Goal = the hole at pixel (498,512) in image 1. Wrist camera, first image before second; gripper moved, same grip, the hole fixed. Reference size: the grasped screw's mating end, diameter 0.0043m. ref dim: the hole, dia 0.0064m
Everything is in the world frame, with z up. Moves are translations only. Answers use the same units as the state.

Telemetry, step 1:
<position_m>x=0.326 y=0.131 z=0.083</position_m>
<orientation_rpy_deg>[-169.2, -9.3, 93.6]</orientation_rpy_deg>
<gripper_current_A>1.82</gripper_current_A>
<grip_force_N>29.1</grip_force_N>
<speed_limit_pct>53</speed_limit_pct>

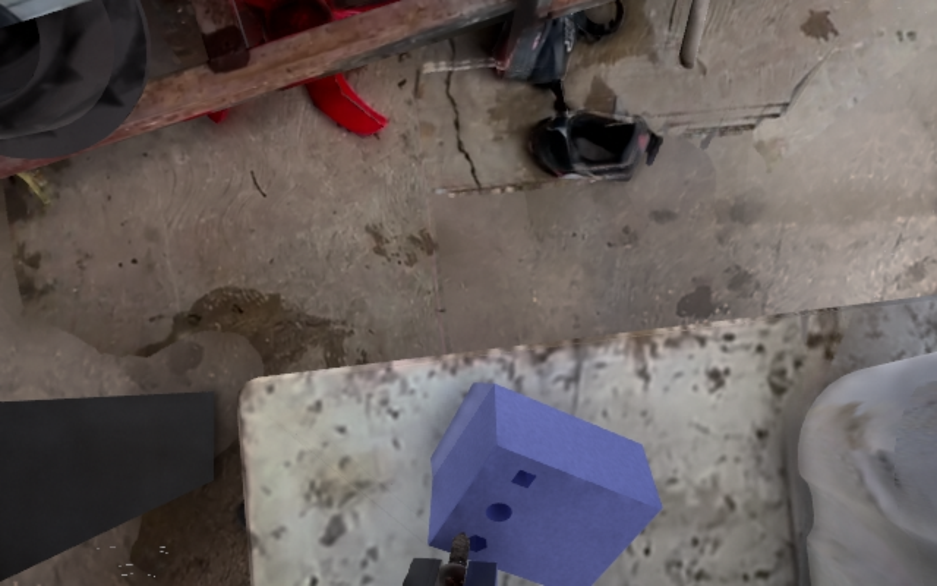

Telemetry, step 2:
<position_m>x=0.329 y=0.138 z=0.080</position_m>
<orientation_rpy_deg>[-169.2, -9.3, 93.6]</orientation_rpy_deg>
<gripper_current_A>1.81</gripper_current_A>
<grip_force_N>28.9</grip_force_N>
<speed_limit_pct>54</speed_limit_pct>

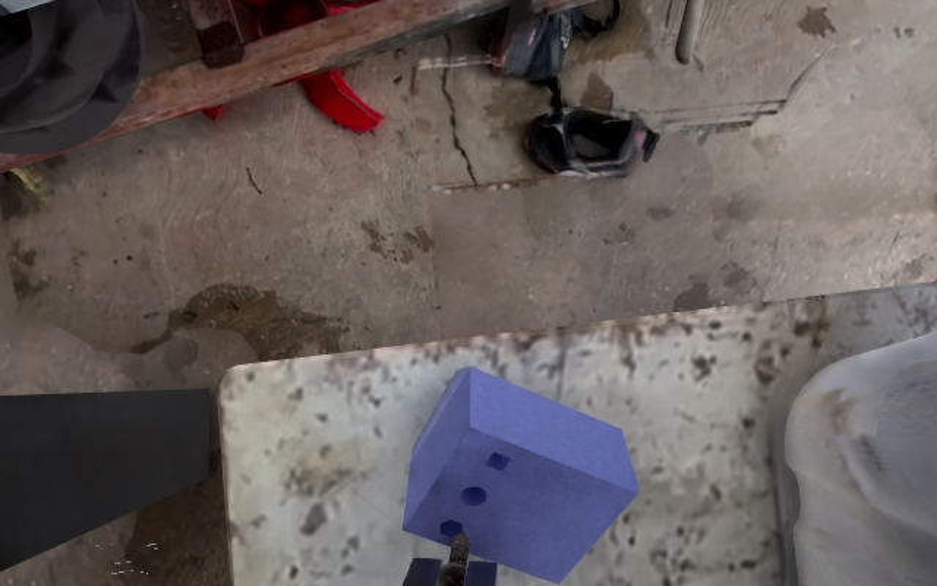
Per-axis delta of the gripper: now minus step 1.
x=0.003 y=0.007 z=-0.003

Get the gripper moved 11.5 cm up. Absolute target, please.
x=0.329 y=0.138 z=0.195

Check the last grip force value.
28.9 N
